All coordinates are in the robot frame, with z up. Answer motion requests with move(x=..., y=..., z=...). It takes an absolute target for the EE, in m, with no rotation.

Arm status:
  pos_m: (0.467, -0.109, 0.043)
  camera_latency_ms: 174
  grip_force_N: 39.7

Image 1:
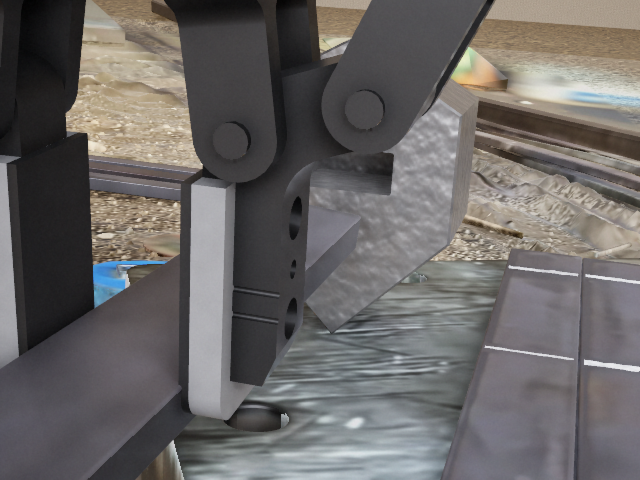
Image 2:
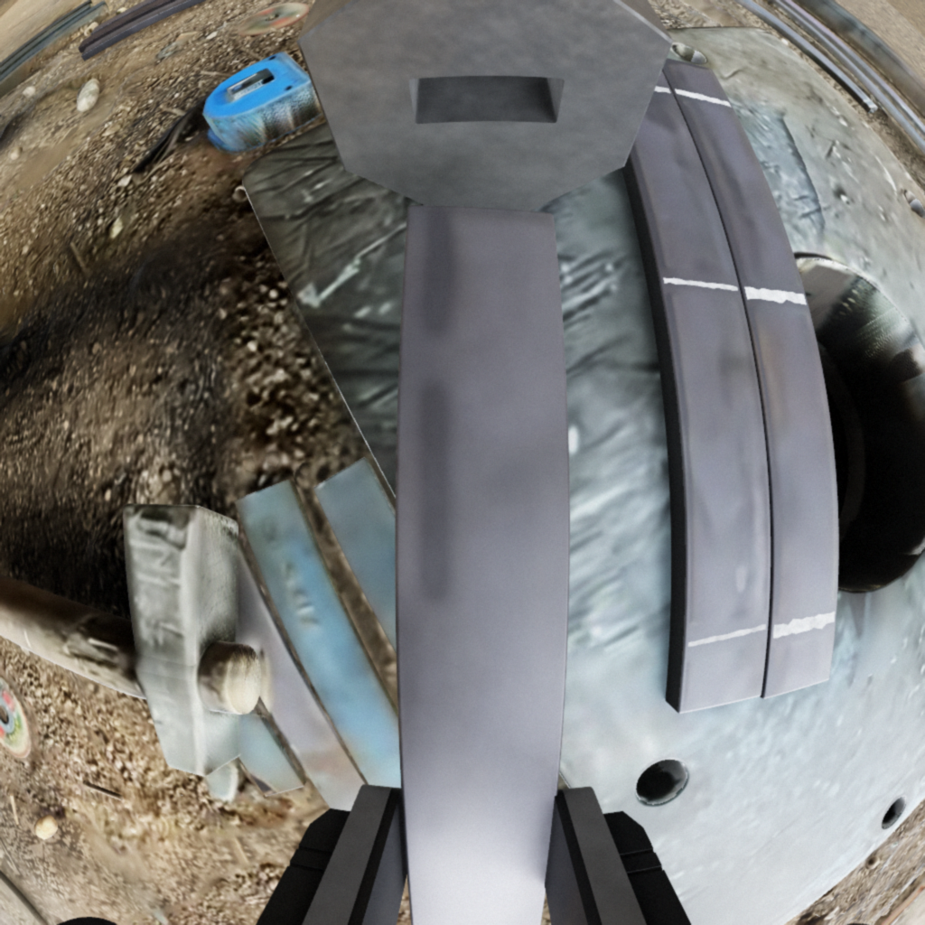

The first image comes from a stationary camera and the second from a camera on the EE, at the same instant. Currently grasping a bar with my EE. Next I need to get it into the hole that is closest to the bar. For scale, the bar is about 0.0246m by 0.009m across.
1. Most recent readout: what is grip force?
39.7 N
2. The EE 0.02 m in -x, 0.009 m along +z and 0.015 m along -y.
move(x=0.447, y=-0.124, z=0.052)
